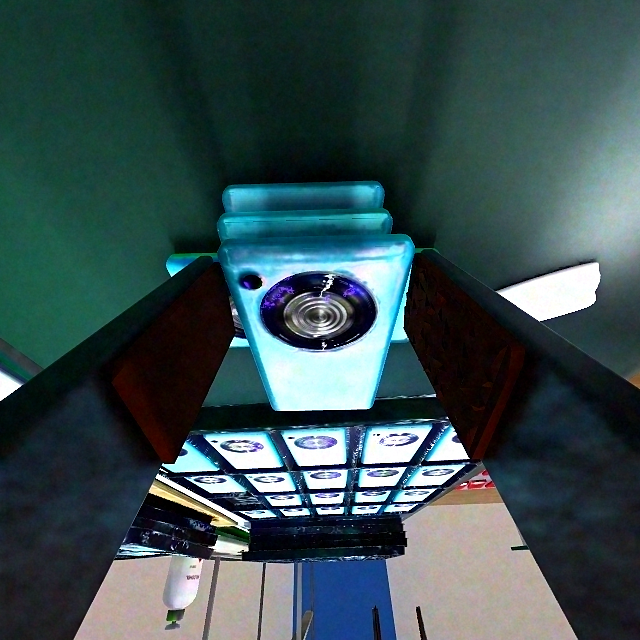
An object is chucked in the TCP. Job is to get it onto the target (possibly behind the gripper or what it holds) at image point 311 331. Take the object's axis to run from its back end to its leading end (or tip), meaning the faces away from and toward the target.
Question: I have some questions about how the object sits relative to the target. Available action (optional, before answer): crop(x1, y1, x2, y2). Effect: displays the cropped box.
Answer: crop(130, 110, 490, 470)
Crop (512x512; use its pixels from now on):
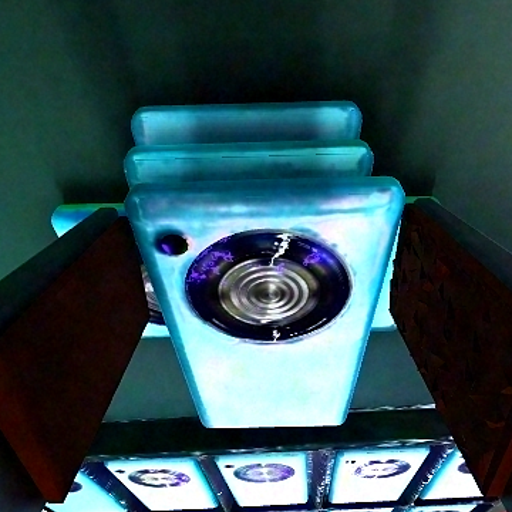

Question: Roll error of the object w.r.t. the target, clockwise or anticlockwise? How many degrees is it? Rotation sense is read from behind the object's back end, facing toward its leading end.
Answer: 0 degrees

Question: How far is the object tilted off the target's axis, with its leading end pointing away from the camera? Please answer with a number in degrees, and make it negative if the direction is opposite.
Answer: 0
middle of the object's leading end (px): (270,333)
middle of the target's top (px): (257,314)
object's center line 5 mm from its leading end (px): (270,347)
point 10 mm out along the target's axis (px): (258,341)
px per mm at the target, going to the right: 3.2
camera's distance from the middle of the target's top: 12.5 cm
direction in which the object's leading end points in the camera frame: [-0.01, -0.75, 0.66]
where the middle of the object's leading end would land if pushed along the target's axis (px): (269,314)
